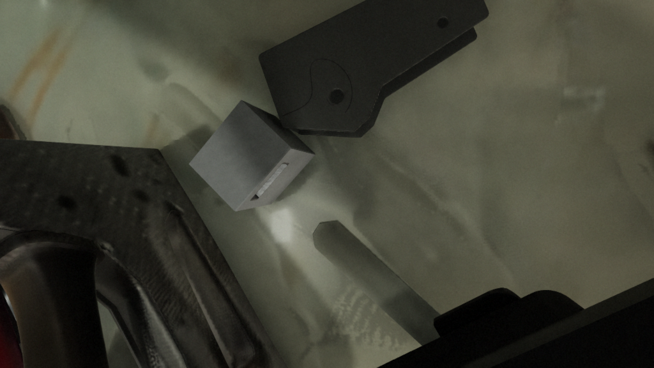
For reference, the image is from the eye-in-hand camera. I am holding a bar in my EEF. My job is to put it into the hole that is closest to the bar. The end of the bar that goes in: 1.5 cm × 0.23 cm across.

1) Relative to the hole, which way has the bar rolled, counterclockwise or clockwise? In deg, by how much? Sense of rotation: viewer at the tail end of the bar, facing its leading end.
counterclockwise, 4 degrees
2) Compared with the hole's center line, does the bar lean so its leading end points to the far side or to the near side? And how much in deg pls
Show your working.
Leading end at [316, 225]
50 mm back along its center line: [406, 308]
If it were straight, that would be at [407, 315]
The difference has a component of 4.7 px to the far side
At about 0.66 px/mm, that's 4.7 / 0.66 = 7.1 mm
Its tail end leans asin(7.1 / 50) = 8° that way, so its leading end points to the near side
Final answer: near side, 8 degrees
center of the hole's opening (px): [269, 181]
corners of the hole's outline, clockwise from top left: [282, 163], [288, 164], [258, 198], [250, 199]
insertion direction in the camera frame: [-0.71, -0.68, 0.14]
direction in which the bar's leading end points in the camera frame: [-0.73, -0.68, 0.00]
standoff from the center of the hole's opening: 28.1 mm
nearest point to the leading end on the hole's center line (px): [316, 227]
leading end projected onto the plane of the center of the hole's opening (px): [269, 179]
